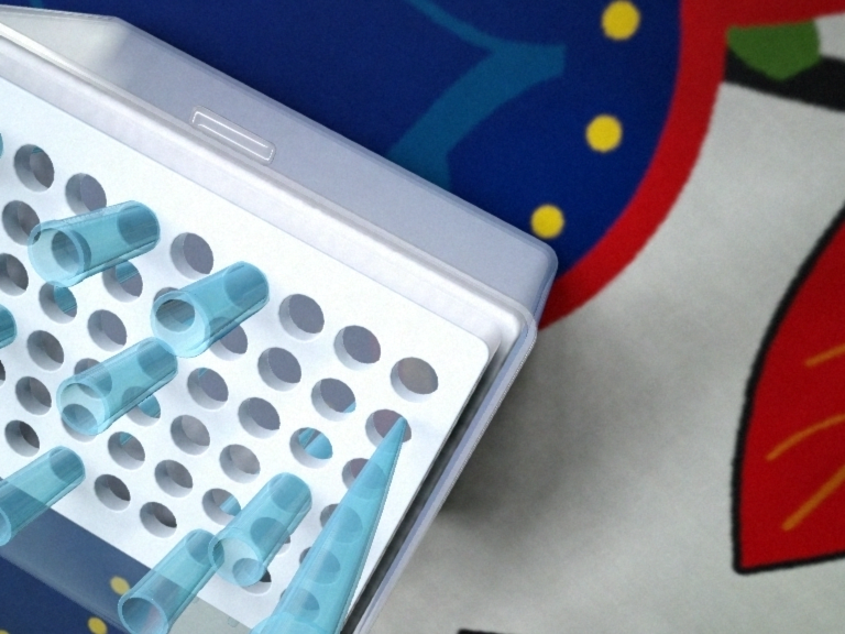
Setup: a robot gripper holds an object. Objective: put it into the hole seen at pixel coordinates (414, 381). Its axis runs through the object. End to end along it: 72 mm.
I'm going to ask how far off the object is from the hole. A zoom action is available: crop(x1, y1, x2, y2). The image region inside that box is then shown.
crop(270, 360, 470, 560)
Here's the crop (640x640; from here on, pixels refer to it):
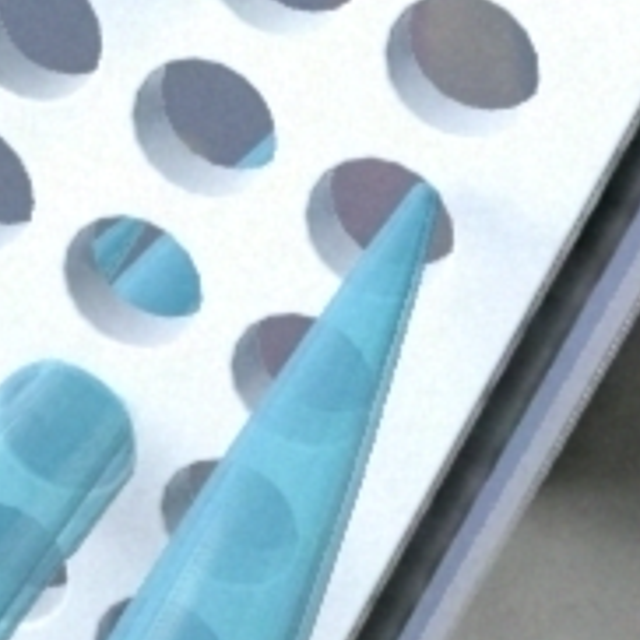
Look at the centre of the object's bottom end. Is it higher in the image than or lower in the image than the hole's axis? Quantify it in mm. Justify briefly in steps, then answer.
Leading end at x=425, y=196, hole at x=461, y=67
Gap along the axis ≈ 2.4 mm
Pushed straight in, it lands at x=439, y=175
Its miss has a component of 110.4 px down in the image
Scale that way ≈ 18.21 px/mm
Offset = 110.4 / 18.21 = 6.1 mm
=> lower, 6.1 mm
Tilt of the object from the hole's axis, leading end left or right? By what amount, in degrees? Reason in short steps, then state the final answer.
Leading end at x=425, y=196
30 mm back along its center line: x=267, y=527
If it were straight, that would be at x=198, y=531
The difference has a component of 69.6 px right
At about 24.63 px/mm, that's 69.6 / 24.63 = 2.8 mm
Its rear end leans asin(2.8 / 30) = 5° that way, so its leading end points left
=> left, 5 degrees
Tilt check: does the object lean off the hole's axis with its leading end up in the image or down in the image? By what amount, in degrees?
down, 1 degree
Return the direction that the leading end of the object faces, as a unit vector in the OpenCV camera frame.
[0.18, -0.30, 0.94]
